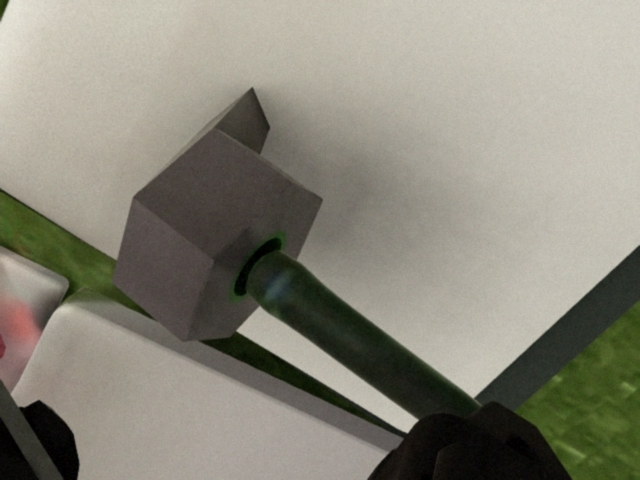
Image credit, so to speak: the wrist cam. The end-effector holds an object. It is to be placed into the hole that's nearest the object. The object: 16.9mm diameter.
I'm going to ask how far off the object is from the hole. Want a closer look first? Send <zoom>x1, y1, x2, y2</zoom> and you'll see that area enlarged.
<zoom>160, 180, 410, 430</zoom>
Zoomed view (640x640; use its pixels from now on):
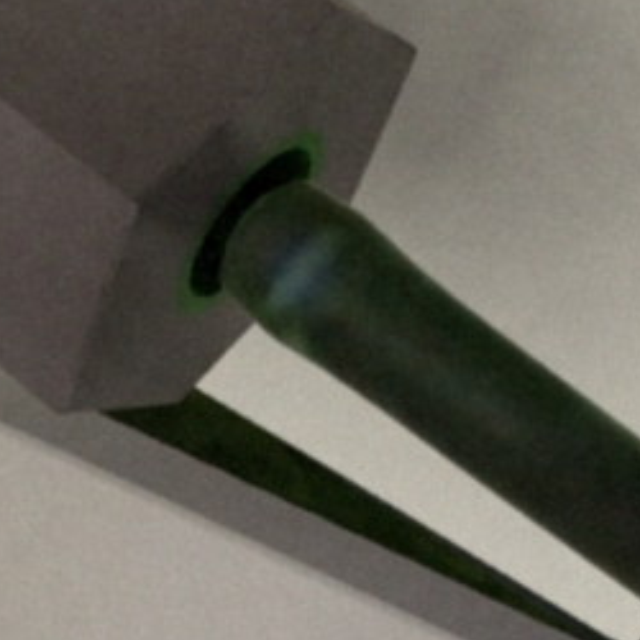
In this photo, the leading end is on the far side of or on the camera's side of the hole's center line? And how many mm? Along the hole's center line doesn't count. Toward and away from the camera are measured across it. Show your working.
Leading end at (250, 224), hole at (251, 222)
Gap along the axis ≈ 2.8 mm
Pushed straight in, it lands at (232, 210)
Its miss has a component of 22.9 px towards the camera
Scale that way ≈ 2.9 px/mm
Offset = 22.9 / 2.9 = 7.9 mm
Answer: camera's side, 7.9 mm
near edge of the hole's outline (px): (226, 203)
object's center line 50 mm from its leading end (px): (607, 495)
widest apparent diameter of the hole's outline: 185 px
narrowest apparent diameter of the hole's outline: 60 px
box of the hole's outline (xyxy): [190, 148, 310, 296]
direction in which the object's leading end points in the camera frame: [-0.78, -0.56, 0.27]
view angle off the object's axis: 71 degrees
